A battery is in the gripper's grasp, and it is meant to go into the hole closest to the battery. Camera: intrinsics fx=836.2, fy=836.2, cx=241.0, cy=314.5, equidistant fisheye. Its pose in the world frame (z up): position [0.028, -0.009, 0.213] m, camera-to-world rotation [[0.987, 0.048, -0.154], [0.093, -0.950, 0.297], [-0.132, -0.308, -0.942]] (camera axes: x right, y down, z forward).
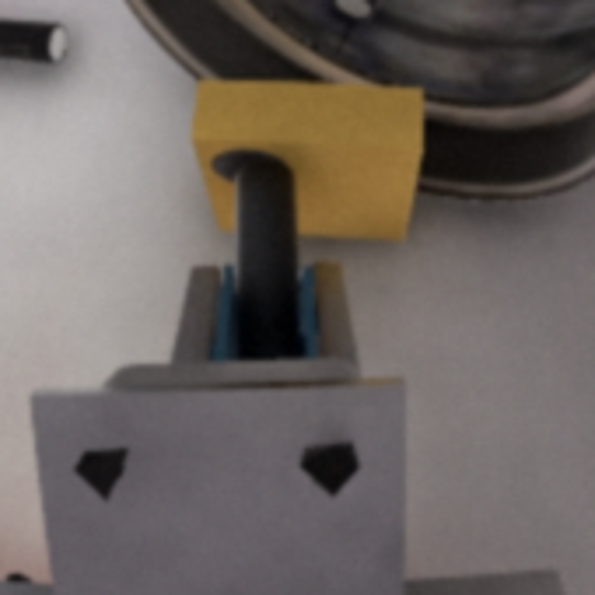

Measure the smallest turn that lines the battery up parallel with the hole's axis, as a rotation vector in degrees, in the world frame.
[7, 0, -7]
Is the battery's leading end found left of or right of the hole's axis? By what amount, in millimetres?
right, 3.5 mm
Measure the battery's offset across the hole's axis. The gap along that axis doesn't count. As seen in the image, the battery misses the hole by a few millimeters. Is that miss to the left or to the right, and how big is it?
To the right, 3.5 mm
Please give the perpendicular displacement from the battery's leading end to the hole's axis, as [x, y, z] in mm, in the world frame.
[-3.4, 0.0, 0.6]
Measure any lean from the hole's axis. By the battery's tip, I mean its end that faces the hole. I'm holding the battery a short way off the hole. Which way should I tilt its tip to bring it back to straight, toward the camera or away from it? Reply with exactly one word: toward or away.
toward
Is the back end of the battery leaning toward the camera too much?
Yes
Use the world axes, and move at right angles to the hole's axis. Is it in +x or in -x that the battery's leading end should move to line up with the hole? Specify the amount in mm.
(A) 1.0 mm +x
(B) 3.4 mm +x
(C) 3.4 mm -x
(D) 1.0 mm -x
C
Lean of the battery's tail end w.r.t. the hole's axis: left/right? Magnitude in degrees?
right, 5.4 degrees
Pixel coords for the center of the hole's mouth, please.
(250,168)
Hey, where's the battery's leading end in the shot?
(265,171)
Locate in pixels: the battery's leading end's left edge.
(236,171)
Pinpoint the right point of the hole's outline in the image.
(284,171)
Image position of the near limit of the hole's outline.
(252,152)
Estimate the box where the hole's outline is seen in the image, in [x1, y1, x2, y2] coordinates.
[217, 152, 283, 183]
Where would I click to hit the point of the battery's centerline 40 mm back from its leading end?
(268,327)
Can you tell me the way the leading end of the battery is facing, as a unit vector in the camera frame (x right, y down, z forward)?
[-0.01, -0.91, 0.42]
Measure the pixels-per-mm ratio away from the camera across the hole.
1.9
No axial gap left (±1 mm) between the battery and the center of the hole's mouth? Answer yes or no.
yes
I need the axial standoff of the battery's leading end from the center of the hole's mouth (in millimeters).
0.6 mm
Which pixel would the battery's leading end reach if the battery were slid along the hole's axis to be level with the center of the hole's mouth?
(265,169)
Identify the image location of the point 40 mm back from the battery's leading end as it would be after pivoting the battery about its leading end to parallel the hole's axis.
(250,334)
